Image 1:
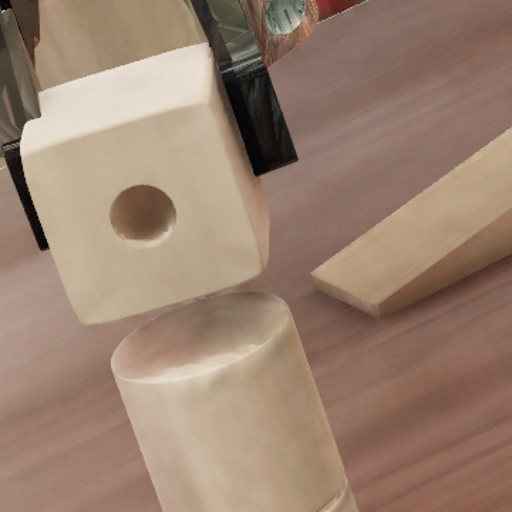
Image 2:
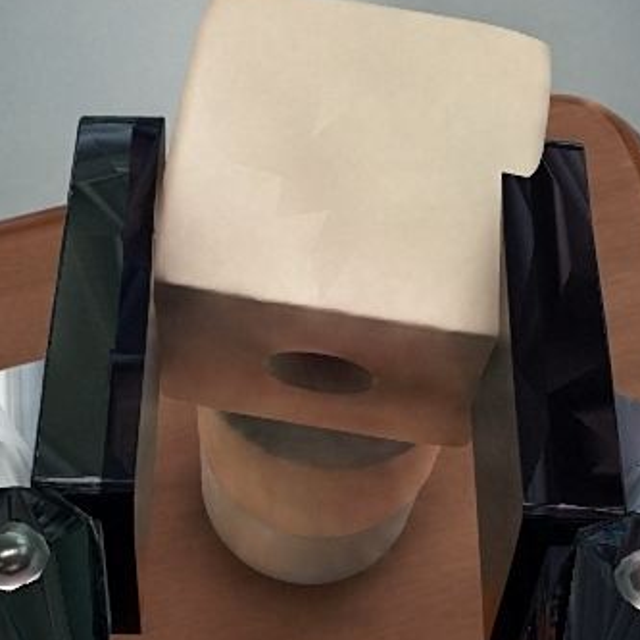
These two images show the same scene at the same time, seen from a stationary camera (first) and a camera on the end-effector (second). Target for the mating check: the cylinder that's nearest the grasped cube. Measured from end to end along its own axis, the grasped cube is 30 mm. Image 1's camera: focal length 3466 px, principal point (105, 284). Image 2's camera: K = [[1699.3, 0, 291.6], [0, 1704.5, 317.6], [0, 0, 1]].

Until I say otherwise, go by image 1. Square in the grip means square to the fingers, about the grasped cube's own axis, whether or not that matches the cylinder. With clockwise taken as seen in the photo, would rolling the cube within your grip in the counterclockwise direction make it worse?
No
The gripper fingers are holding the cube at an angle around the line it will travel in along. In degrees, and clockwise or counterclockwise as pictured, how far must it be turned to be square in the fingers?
8 degrees, counterclockwise
